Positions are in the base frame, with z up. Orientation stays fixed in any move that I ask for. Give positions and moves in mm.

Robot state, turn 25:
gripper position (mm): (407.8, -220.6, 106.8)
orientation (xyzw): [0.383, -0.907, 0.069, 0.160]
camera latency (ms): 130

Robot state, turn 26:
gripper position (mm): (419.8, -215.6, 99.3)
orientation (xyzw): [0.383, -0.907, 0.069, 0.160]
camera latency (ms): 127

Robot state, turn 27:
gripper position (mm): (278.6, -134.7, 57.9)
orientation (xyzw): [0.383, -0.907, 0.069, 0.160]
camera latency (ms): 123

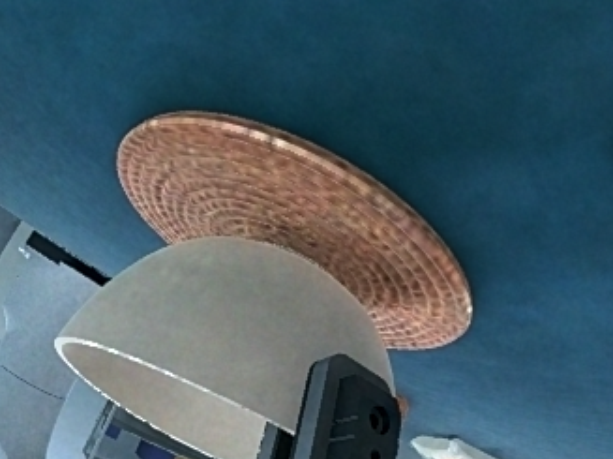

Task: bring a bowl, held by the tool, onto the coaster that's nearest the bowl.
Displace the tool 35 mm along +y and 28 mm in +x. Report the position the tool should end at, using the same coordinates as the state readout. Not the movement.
(306.6, -99.7, 57.9)
